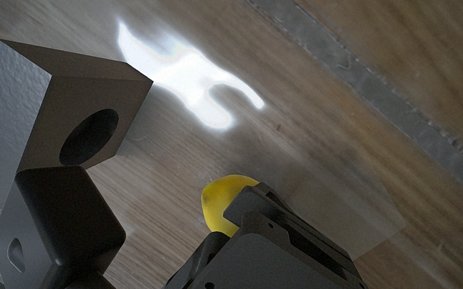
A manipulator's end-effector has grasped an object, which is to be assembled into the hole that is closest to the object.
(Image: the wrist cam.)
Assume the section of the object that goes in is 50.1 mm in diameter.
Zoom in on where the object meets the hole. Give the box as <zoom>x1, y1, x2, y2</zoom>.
<zoom>30, 10, 280, 260</zoom>
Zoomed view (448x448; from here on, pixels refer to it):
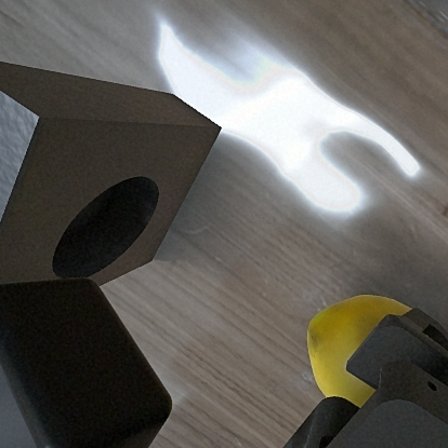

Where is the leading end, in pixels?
(310, 321)

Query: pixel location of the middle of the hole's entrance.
(111, 228)

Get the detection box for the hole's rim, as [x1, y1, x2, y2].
[52, 176, 158, 280]

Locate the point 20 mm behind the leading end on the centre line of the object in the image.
(348, 342)

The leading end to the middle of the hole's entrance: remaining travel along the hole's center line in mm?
90 mm

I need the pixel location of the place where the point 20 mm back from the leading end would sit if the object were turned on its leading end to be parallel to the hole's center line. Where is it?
(347, 346)

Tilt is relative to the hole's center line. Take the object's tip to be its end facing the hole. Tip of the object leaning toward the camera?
Yes

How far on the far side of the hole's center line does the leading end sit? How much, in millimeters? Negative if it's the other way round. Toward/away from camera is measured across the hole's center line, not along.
+3

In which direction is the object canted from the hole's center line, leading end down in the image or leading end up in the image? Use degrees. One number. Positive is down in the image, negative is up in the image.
+5

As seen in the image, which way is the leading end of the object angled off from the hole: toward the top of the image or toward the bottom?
bottom

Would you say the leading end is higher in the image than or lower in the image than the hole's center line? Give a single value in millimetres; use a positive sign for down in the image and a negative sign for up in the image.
-13
